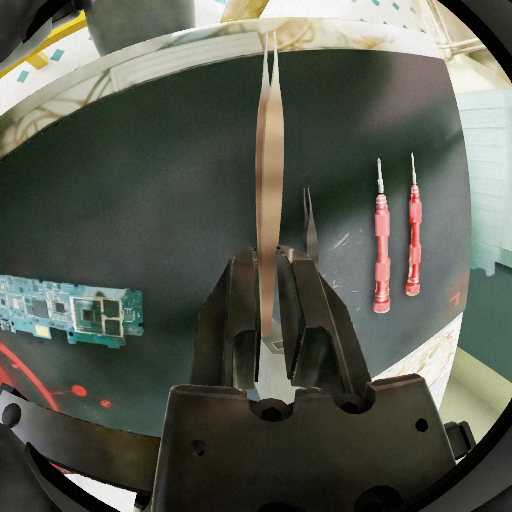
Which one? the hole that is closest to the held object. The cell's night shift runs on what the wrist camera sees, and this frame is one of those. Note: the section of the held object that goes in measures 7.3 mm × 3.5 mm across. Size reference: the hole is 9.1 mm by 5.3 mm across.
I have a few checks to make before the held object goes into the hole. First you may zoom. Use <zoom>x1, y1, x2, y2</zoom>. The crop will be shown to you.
<zoom>210, 270, 320, 380</zoom>
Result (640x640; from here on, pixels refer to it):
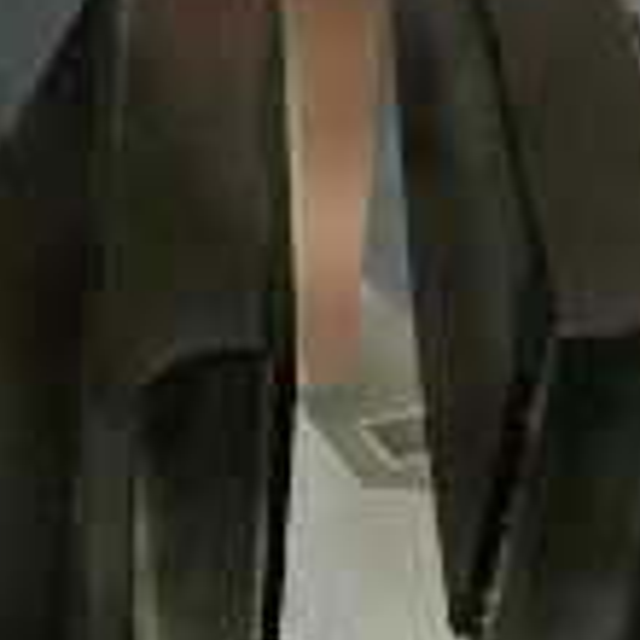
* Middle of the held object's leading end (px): (319, 379)
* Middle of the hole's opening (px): (431, 429)
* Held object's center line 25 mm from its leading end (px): (328, 92)
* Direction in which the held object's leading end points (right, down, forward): [-0.01, 0.97, 0.26]
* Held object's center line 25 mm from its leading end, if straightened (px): (326, 94)
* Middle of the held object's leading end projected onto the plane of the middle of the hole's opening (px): (319, 396)
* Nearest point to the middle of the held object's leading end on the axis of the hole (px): (433, 412)
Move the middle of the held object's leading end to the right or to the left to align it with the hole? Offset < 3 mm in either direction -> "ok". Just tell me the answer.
Right
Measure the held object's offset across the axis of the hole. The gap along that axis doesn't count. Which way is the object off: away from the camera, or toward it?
away
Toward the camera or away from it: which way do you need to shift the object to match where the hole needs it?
Toward
